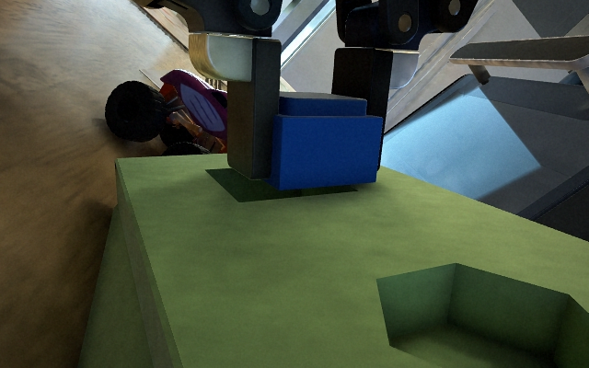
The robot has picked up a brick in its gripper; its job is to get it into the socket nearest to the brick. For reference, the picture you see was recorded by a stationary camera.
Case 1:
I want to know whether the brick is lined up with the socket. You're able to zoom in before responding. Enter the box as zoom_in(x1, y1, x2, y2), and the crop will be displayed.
zoom_in(130, 0, 460, 330)
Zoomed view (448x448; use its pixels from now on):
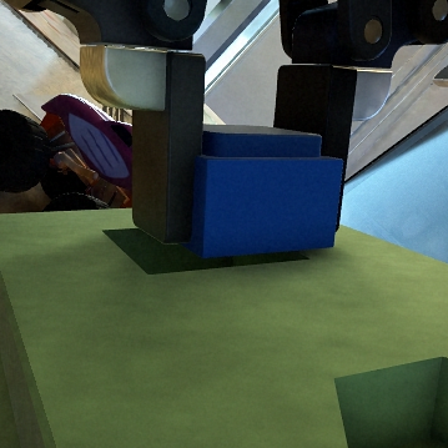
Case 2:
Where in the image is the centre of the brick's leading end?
[235, 234]
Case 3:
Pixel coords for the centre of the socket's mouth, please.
[199, 243]
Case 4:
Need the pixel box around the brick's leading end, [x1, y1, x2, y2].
[145, 216, 334, 258]
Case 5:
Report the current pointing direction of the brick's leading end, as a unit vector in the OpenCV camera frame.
[-0.06, 0.96, 0.26]
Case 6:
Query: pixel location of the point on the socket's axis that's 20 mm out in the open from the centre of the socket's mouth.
[202, 153]
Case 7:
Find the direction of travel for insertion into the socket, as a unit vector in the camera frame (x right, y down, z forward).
[-0.04, 0.96, 0.27]
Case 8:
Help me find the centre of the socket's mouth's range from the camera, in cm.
13.0 cm
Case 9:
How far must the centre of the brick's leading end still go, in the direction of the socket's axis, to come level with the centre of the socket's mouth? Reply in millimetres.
1 mm
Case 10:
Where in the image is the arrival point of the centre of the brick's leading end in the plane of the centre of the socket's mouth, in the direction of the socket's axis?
[234, 240]
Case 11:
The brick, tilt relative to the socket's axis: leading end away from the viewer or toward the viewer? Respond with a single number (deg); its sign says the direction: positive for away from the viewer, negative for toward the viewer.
0
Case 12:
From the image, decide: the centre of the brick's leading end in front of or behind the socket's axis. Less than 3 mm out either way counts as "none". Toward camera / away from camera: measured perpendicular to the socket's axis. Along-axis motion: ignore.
behind
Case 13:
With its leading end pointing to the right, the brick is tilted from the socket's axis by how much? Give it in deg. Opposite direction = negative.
-1
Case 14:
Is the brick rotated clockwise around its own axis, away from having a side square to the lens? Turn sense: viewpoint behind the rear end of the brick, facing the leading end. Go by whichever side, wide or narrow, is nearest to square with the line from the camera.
no
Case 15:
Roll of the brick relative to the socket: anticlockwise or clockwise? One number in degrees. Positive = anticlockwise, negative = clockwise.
2
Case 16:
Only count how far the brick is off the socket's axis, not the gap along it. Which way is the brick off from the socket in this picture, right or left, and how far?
Right, 8 mm
